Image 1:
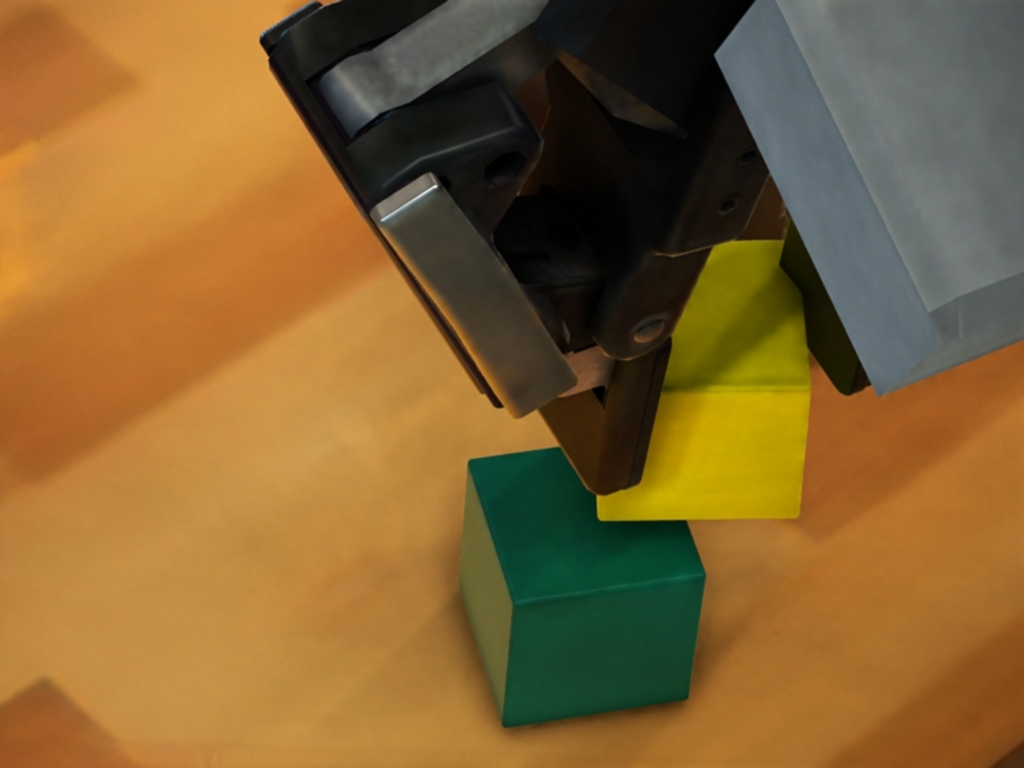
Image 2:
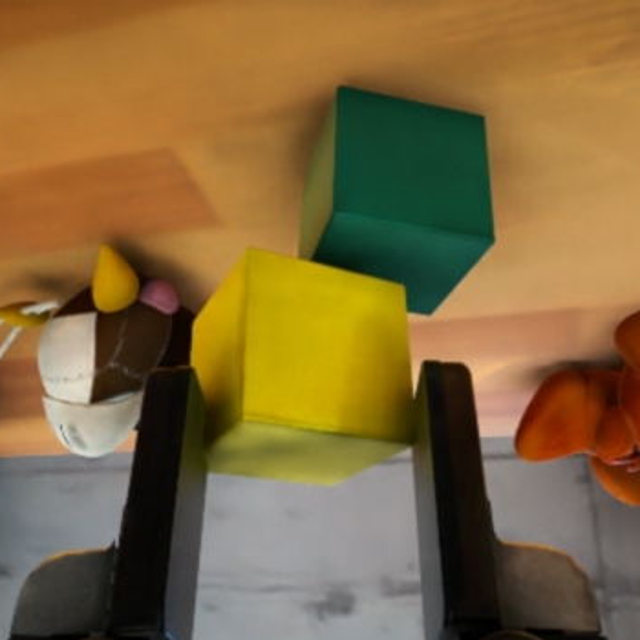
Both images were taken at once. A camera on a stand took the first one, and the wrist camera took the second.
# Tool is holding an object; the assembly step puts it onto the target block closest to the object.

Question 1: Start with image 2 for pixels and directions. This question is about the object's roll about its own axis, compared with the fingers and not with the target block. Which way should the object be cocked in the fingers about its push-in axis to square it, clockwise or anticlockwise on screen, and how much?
anticlockwise, 27°

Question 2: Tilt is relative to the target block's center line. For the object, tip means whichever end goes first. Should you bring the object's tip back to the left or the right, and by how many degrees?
The right, 3°

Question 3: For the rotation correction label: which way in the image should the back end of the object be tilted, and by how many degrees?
Left, 3°

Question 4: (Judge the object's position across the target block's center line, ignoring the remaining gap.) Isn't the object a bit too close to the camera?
Yes

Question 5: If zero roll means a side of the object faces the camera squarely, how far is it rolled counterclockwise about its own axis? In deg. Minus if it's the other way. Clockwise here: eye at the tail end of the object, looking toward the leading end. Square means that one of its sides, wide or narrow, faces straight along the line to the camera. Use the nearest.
-25

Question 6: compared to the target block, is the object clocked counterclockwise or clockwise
clockwise

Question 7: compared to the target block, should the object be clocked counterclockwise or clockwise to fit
counterclockwise

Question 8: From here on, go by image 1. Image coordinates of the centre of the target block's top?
(585, 515)

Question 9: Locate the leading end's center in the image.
(693, 446)

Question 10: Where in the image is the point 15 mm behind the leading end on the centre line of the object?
(697, 378)

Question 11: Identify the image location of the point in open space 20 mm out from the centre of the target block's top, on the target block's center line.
(596, 422)

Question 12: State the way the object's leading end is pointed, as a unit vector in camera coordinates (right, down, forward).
[-0.01, 0.67, 0.74]

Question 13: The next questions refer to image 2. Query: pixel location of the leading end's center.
(294, 303)

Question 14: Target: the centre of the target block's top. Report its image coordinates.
(388, 271)

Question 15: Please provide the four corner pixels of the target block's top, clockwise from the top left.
(332, 212), (498, 242), (431, 317), (293, 296)

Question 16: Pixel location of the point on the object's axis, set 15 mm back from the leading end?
(294, 379)

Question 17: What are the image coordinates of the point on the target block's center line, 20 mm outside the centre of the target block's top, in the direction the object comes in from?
(388, 370)

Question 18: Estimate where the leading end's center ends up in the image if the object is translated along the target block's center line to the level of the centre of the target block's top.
(296, 266)

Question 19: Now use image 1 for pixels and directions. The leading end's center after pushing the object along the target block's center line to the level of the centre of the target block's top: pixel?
(688, 482)

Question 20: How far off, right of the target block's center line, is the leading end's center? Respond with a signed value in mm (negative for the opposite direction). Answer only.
14.4
